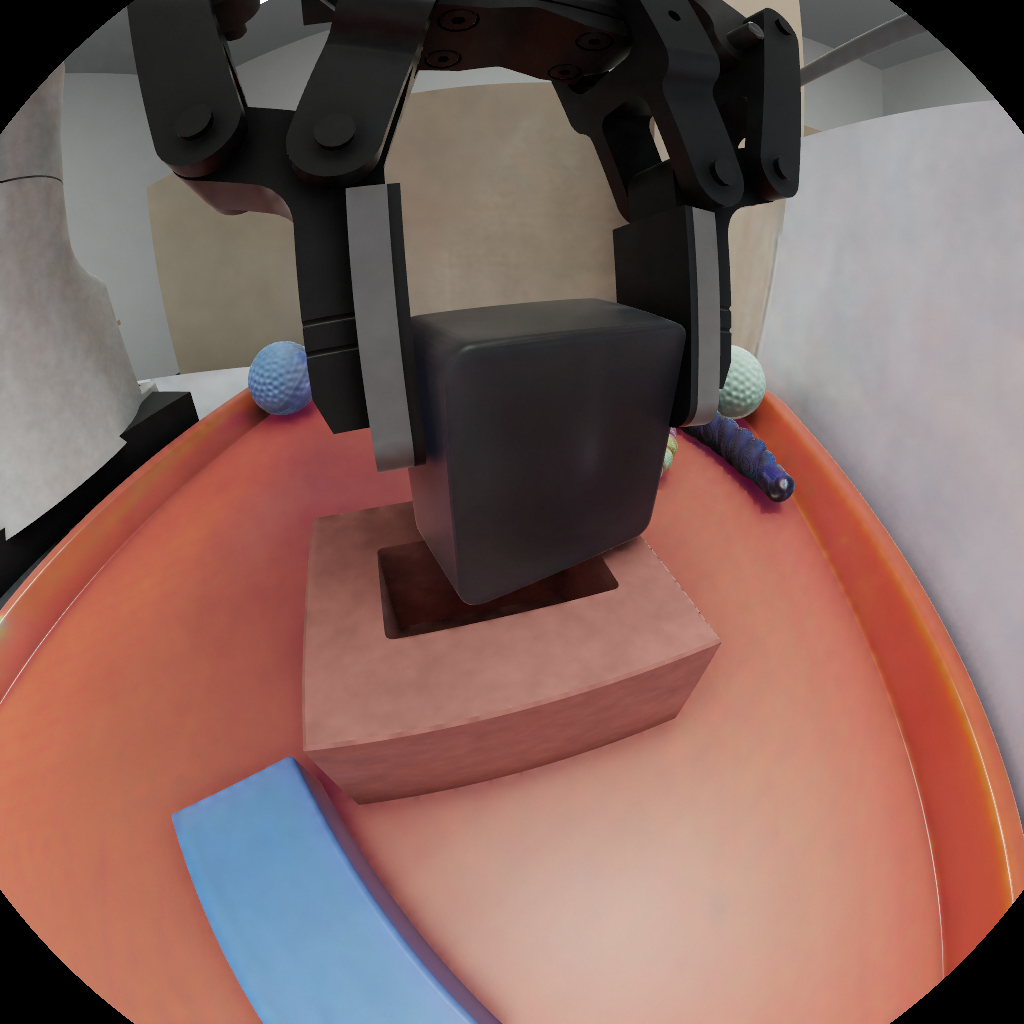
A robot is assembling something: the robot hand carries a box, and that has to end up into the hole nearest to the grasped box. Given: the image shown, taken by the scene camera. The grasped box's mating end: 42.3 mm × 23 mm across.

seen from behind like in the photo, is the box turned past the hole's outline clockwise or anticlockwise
anticlockwise
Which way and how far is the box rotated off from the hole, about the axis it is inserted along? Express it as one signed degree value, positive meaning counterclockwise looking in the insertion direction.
+13°
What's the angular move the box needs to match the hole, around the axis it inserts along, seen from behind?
13 degrees clockwise
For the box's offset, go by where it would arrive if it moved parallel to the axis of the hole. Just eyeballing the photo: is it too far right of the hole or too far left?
It's too far right.
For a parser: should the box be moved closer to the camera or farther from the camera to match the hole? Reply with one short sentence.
It should be moved closer to the camera.
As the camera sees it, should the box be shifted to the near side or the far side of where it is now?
the near side
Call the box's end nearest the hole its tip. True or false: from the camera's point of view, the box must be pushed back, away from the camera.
False
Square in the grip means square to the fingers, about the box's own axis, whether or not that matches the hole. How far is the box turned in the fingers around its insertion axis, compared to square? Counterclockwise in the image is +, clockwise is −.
11°
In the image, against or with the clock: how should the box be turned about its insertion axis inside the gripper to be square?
with the clock
